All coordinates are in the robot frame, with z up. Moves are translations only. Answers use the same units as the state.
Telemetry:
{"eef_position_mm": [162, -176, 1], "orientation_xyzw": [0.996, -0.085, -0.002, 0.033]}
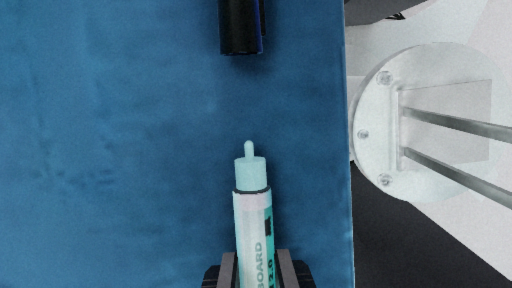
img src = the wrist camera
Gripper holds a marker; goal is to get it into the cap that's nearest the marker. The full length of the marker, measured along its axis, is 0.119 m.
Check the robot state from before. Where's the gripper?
[162, -176, 1]
